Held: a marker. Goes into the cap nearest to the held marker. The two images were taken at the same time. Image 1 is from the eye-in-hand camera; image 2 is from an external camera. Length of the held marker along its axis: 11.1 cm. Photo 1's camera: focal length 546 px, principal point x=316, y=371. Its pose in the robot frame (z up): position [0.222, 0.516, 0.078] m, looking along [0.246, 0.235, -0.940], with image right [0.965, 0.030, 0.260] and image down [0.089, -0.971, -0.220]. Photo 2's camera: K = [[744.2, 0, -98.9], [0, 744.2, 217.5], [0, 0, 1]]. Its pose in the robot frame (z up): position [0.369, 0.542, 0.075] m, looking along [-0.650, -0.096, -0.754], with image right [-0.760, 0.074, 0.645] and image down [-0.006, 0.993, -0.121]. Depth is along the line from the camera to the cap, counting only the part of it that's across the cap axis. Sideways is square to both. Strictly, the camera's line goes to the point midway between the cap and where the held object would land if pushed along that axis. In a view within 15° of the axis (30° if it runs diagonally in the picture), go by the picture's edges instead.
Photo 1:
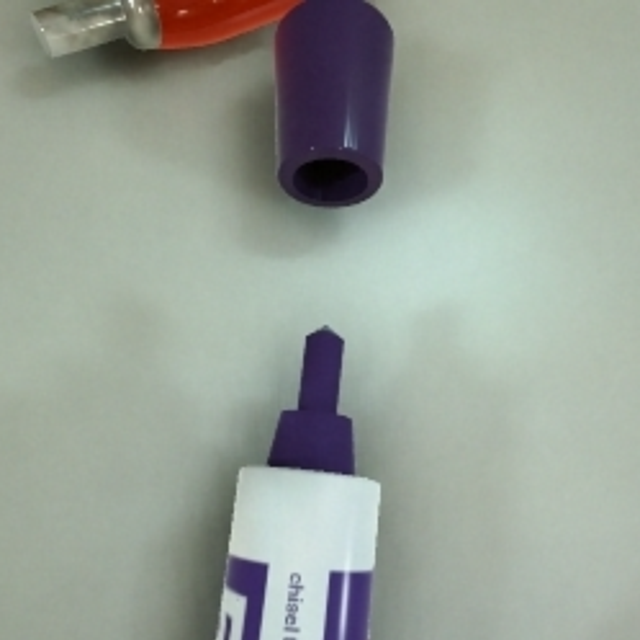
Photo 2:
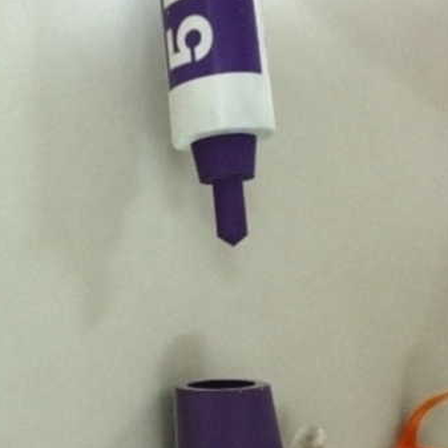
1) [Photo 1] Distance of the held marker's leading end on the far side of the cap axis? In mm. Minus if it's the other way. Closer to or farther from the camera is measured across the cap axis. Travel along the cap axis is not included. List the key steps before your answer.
Photo 1: leading end at x=326, y=324, cap at x=330, y=181
Photo 2: leading end at x=233, y=247, cap at x=220, y=384
Let g be the gap along the axis, d the offset away from photo 1's camera, and s the offset to the right in photo 1
s ≈ 0.1 mm
In photo 1 it looks 17.3 mm out along the axis: 0.84 g + 0.54 d = 17.3
In photo 2 it looks 4.8 mm across the axis (right is positive): -0.98 d - 0.2 s = 4.8
Solving: g = 23.8 mm, d = -4.9 mm
So: -4.9
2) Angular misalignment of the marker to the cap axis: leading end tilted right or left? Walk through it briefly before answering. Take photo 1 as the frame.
Leading end at x=326, y=324
30 mm back along its center line: x=299, y=570
If it were straight, that would be at x=319, y=572
The difference has a component of 19.7 px left
At about 8.63 px/mm, that's 19.7 / 8.63 = 2.3 mm
Its rear end leans asin(2.3 / 30) = 4° that way, so its leading end points right
So: Right
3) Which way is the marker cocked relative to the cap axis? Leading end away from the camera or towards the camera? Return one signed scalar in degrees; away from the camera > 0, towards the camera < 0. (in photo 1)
1
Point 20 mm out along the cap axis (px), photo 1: x=326, y=310
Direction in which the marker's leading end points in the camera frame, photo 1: [0.11, -0.97, 0.24]
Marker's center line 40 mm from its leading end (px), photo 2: x=212, y=29
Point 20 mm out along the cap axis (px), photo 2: x=206, y=270
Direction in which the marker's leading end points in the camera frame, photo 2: [0.03, 0.99, -0.16]
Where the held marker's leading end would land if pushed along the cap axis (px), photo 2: x=250, y=384
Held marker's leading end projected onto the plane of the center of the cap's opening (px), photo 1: x=331, y=161
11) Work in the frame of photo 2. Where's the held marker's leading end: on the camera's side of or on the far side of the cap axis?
Camera's side
